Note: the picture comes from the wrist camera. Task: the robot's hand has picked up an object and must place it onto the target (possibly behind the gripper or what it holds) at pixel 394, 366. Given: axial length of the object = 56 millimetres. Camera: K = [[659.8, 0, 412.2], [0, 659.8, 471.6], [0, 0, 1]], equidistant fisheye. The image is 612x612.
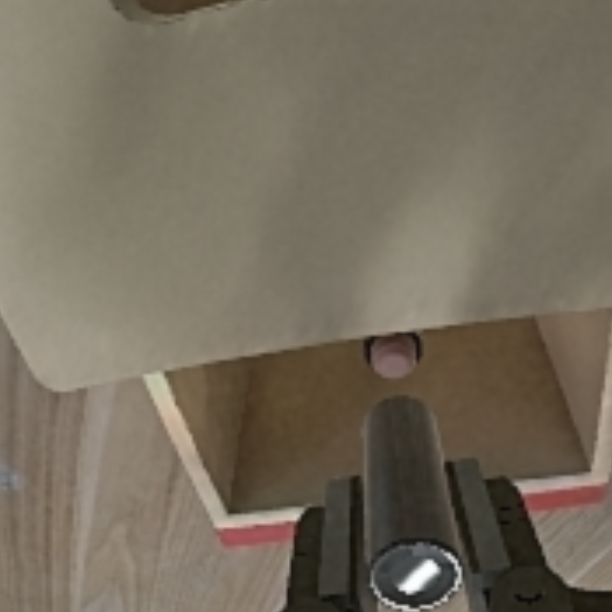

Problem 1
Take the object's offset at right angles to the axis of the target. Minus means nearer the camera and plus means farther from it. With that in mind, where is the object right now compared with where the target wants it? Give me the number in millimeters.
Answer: +10 mm
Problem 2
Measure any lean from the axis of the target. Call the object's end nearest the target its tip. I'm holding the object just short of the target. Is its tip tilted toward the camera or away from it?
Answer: Away from the camera.
